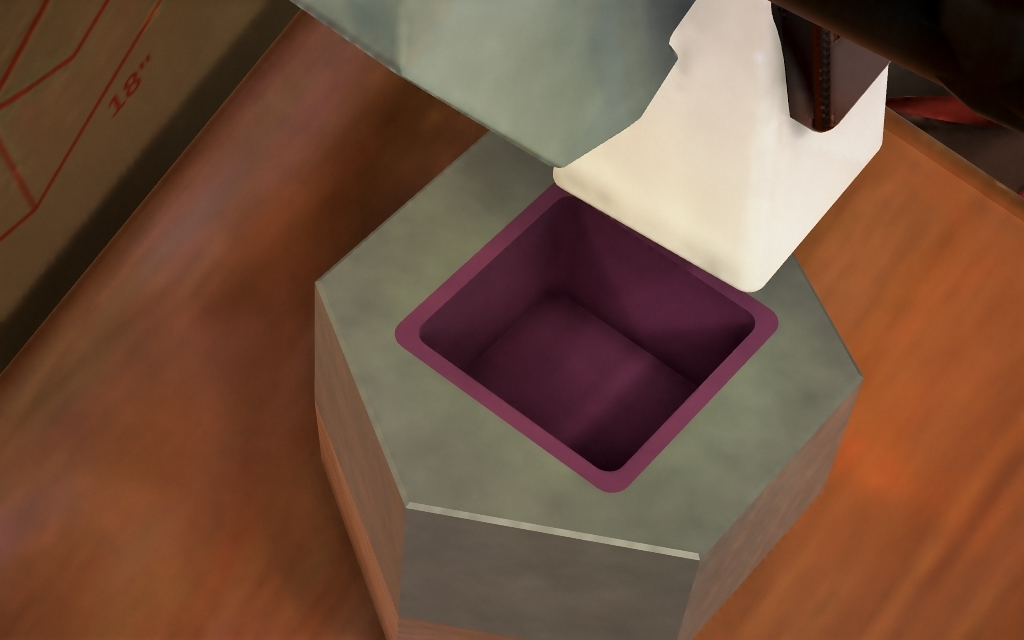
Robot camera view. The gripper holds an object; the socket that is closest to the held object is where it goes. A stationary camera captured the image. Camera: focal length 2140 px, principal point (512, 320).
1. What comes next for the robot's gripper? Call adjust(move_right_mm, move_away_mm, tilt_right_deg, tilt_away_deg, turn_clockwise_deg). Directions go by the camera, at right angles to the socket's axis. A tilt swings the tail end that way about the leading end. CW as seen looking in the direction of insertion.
adjust(-13.5, -13.6, 5, 2, 2)

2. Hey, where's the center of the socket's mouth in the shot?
(588, 327)

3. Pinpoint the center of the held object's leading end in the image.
(717, 163)

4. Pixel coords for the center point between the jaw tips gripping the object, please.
(739, 8)

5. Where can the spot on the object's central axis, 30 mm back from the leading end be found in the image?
(732, 16)

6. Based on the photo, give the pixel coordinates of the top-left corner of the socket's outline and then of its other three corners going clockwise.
(411, 334), (567, 190), (762, 320), (611, 478)

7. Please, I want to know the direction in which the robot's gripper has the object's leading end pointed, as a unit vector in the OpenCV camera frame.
[0.01, 0.58, 0.81]

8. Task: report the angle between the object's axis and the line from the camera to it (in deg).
40 deg

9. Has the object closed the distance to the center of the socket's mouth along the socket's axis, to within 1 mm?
No

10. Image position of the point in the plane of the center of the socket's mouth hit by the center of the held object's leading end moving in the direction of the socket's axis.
(691, 275)

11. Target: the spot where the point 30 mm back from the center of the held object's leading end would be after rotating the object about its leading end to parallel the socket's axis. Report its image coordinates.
(752, 14)
